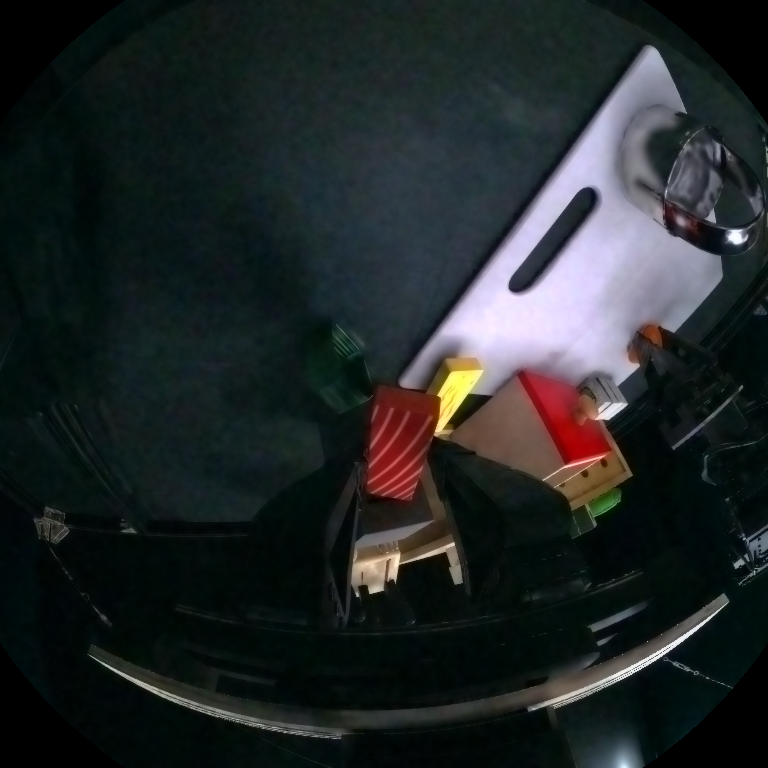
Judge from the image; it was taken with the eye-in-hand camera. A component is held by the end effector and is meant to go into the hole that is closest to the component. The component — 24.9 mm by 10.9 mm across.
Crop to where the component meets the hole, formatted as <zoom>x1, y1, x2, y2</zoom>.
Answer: <zoom>330, 400, 510, 580</zoom>
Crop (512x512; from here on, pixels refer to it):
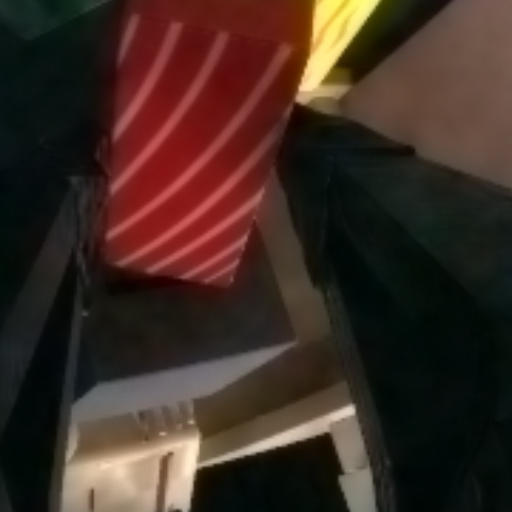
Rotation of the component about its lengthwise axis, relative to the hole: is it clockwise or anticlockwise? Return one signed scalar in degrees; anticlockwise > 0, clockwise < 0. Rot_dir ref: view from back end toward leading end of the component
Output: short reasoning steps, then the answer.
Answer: Across its leading end, its midline runs from x=107, y=240 to x=233, y=264
Matched to the hole, that would run from x=108, y=267 to x=230, y=238
So it's rolled about 27° clockwise
Answer: -27
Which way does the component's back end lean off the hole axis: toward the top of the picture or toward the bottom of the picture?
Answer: up
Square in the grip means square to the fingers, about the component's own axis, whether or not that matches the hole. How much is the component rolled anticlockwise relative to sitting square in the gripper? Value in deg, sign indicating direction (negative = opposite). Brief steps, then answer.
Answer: Across its leading end, its midline runs from x=107, y=240 to x=233, y=264
Square in the fingers, that would run from x=106, y=252 to x=233, y=251
So it's rolled about 13° clockwise
Answer: -13
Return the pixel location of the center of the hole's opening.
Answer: x=161, y=259
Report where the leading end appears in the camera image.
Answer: x=170, y=252
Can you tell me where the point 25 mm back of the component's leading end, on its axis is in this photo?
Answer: x=183, y=191
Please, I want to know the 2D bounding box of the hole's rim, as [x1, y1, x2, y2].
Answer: [94, 224, 227, 296]
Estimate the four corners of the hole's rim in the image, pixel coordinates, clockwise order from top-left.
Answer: x=94, y=241, x=210, y=224, x=227, y=276, x=108, y=296
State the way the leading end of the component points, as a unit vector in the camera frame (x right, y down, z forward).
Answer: [-0.07, 0.69, 0.72]
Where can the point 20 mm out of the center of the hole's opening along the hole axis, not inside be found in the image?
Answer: x=197, y=221
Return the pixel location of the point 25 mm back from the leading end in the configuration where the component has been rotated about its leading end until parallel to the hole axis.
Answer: x=218, y=201
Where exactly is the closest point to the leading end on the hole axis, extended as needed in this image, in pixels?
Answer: x=168, y=253
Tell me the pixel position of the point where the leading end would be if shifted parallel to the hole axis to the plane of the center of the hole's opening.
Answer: x=164, y=259
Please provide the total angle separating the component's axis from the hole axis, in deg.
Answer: 14
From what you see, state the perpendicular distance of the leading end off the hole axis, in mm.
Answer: 0.5
